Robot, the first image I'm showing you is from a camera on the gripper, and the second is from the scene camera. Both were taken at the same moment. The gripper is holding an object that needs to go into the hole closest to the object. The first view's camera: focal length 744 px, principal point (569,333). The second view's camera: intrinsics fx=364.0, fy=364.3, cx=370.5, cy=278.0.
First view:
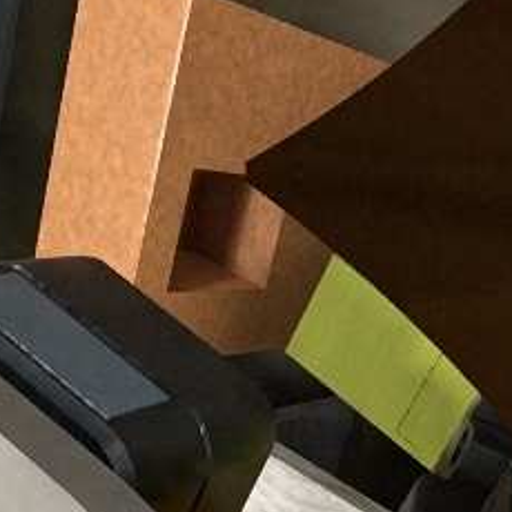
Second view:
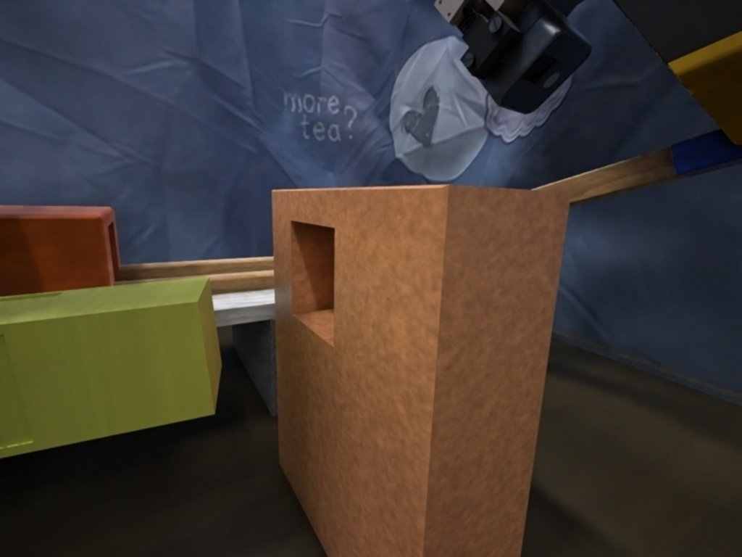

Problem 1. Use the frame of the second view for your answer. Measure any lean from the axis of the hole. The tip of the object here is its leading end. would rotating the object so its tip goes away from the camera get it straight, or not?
yes
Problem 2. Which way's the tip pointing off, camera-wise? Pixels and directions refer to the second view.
Toward the camera.
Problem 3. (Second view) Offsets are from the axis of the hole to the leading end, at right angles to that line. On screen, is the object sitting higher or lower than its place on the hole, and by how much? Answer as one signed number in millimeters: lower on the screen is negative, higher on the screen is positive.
-13.5 mm
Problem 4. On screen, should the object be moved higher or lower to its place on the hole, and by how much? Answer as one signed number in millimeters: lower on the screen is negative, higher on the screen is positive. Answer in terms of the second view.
+13.5 mm
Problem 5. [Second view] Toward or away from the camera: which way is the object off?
Away from the camera
